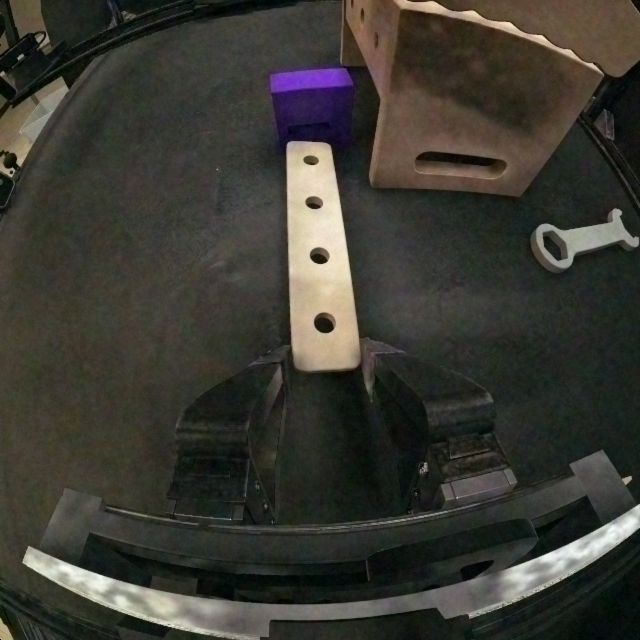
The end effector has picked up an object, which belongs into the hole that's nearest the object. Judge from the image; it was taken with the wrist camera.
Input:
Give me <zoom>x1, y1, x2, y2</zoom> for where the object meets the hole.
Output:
<zoom>240, 120, 420, 300</zoom>
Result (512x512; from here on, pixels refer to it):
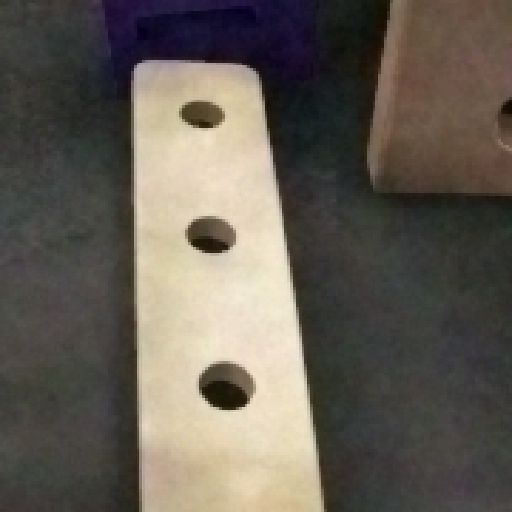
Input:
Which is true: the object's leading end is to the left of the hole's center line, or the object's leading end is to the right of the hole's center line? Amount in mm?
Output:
Left, 3.1 mm
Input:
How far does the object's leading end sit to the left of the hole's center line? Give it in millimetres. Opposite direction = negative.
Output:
3.1
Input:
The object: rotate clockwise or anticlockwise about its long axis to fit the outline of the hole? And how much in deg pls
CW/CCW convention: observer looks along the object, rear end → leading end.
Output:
Anticlockwise, 8°
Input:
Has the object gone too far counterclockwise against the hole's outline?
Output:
No
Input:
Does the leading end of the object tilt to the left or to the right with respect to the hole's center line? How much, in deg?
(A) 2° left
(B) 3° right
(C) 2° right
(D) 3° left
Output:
B
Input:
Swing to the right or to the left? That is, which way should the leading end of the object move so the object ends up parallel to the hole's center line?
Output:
Left
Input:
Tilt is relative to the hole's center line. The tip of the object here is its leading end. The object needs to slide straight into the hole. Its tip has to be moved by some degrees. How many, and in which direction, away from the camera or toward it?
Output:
3 degrees, toward the camera.
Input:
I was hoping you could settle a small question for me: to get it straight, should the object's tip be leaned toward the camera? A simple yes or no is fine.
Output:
Yes
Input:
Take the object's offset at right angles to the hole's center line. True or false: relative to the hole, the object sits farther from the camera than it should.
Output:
True
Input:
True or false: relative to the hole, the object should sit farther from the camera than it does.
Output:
False
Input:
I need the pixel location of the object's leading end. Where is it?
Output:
(193, 69)
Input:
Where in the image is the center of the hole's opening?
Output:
(197, 22)
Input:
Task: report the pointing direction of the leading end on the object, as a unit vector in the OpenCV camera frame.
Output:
[-0.07, -0.93, 0.35]
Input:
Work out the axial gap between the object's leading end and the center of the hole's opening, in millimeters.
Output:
15.2 mm
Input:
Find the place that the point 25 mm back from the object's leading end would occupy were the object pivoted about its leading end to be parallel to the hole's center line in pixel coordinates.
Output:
(206, 137)
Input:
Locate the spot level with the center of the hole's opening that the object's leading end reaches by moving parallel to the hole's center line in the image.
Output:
(186, 33)
